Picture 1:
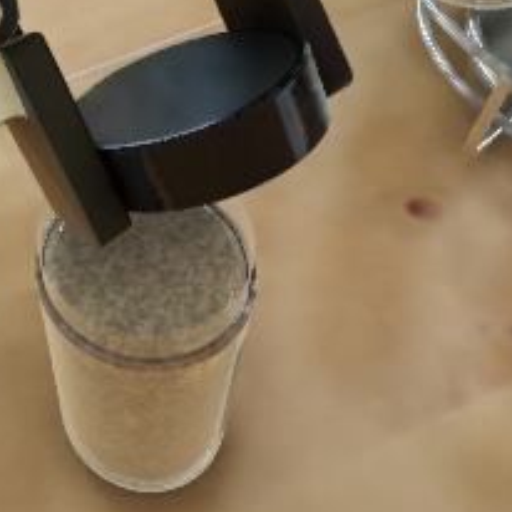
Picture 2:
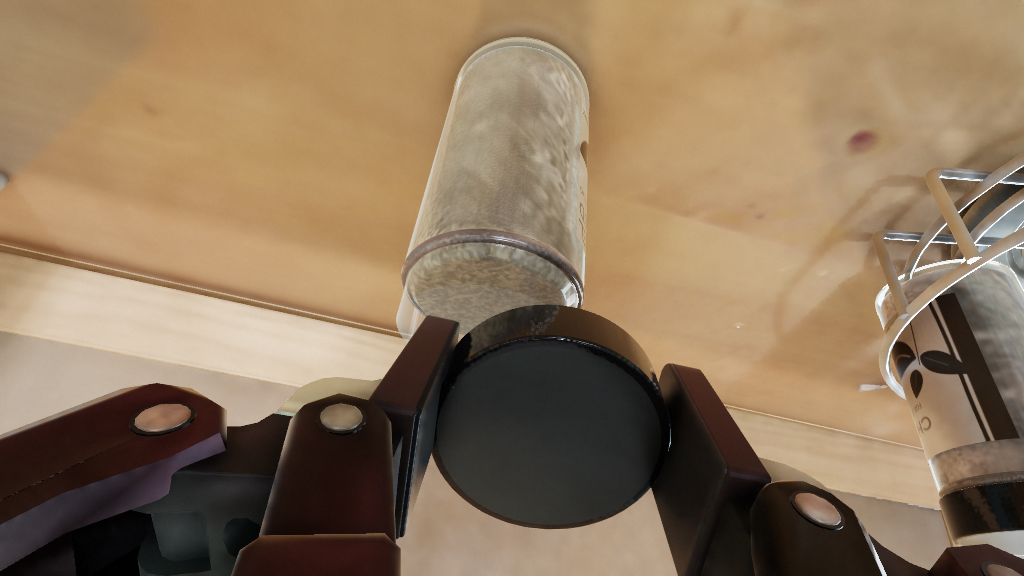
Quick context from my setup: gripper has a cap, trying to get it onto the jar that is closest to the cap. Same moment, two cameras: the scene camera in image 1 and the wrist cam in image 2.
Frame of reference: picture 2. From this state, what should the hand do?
Swing the cap's rear end 32 degrees to the far side, pivoting on its leading end. Shift the cap 15 mm left and 2 mm to the far side. Then guide it straight on.
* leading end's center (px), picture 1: (199, 142)
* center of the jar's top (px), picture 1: (142, 233)
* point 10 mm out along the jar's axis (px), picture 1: (142, 202)
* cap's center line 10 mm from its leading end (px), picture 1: (180, 95)
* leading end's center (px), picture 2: (547, 402)
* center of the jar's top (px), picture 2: (485, 337)
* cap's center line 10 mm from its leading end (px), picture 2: (547, 434)
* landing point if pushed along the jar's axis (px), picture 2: (551, 341)
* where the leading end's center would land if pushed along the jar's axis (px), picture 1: (194, 188)

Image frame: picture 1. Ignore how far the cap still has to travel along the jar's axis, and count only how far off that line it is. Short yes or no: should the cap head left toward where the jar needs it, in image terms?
Yes

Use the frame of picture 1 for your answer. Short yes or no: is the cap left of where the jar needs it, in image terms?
No

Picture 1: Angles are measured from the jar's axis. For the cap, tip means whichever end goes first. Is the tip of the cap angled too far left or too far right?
Too far right

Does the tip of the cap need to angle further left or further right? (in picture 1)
Further left

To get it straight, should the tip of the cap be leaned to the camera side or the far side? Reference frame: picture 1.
Lean it 24° to the far side.

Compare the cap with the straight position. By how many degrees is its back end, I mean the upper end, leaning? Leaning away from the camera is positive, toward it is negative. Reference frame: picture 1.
+24°

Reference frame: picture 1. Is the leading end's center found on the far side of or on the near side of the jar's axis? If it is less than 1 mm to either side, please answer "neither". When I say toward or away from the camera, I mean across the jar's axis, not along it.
far side
